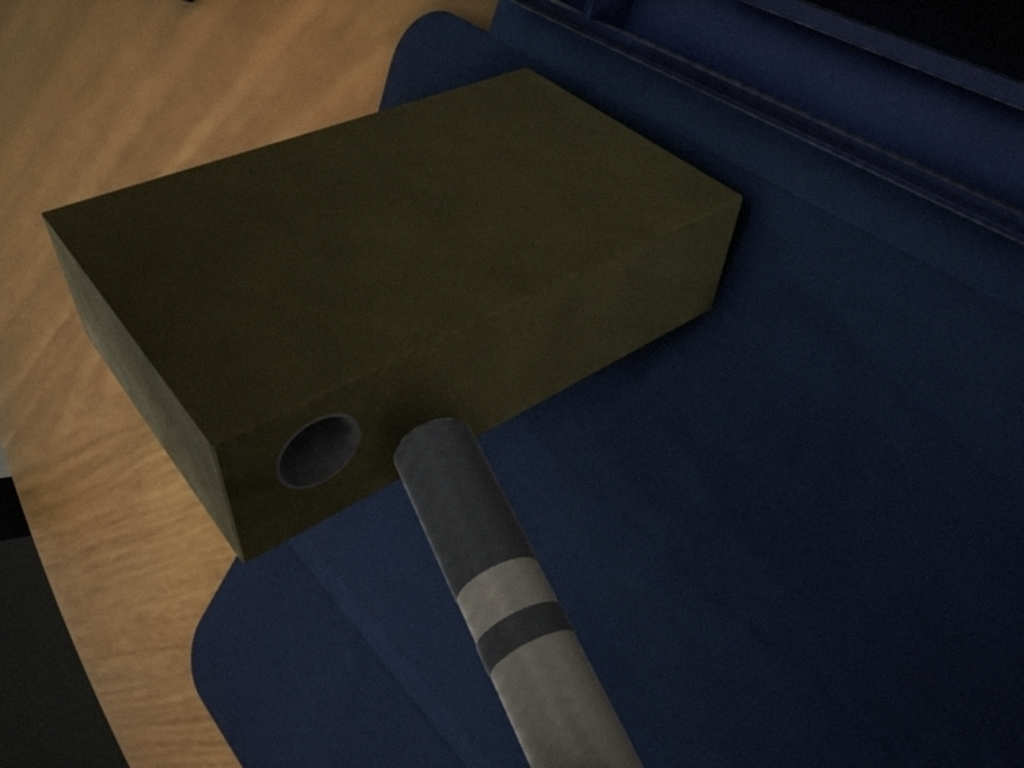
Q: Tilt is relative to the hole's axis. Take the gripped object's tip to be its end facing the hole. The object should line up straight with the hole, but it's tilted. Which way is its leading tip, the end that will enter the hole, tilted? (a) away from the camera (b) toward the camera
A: b

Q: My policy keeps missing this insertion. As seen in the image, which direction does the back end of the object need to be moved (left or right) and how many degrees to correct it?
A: Right, 15 degrees

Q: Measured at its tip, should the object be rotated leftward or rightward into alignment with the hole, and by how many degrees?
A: Leftward, 15°

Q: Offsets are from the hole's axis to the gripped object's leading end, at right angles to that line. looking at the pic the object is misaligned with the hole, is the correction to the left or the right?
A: to the left

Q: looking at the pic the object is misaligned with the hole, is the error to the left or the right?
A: to the right

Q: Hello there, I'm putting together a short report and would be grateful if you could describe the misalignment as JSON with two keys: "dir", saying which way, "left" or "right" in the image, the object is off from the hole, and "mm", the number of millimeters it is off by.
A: {"dir": "right", "mm": 9.8}
